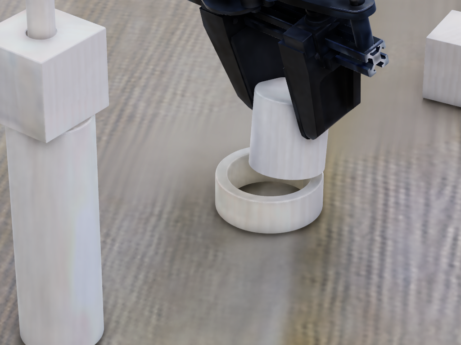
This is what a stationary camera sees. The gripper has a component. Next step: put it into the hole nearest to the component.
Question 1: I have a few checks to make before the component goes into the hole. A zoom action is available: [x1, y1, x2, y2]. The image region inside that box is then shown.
[140, 70, 370, 300]
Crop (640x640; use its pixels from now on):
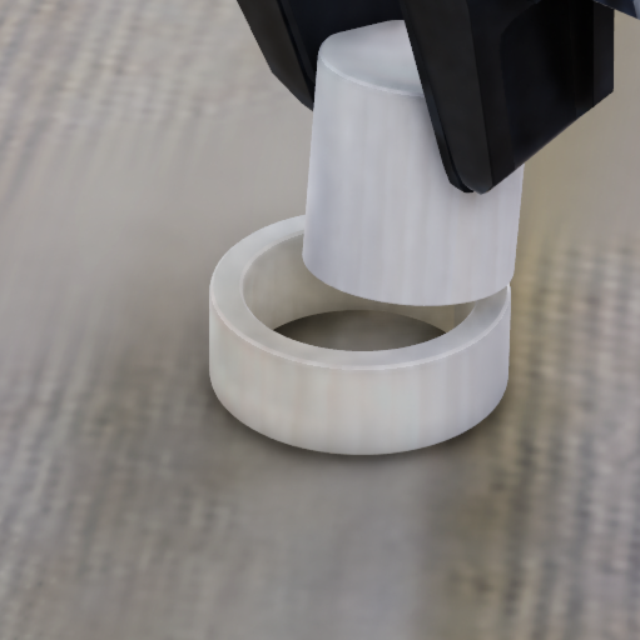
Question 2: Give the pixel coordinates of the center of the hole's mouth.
[360, 285]
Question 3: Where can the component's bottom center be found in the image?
[407, 264]
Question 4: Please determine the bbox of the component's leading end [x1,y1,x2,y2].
[302, 223, 513, 306]
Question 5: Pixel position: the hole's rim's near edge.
[358, 349]
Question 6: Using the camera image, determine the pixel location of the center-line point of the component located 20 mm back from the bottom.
[419, 129]
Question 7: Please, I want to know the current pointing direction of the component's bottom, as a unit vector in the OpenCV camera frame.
[-0.07, 0.92, 0.39]
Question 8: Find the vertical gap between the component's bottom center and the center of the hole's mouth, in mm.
4.5 mm
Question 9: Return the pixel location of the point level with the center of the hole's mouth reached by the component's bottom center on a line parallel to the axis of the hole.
[407, 291]
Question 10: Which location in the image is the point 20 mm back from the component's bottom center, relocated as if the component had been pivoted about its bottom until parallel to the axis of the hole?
[410, 139]
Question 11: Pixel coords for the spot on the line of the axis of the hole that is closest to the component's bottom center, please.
[360, 257]
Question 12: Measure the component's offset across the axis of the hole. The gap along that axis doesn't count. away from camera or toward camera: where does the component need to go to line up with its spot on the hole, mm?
away from camera, 1.6 mm
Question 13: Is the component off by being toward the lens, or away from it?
Toward the lens, 1.6 mm.
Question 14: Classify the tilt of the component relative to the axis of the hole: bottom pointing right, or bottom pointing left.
left
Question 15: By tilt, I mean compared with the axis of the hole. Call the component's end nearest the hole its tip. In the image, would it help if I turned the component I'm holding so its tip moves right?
Yes
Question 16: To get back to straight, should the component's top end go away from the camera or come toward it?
Toward
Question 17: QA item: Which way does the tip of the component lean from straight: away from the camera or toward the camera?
The tip leans 9° toward the camera.
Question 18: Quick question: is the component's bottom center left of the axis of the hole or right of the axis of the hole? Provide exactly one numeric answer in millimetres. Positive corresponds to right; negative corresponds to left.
6.5
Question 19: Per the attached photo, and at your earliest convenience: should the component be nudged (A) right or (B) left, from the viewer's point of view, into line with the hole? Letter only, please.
B
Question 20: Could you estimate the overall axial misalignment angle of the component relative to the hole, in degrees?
10°
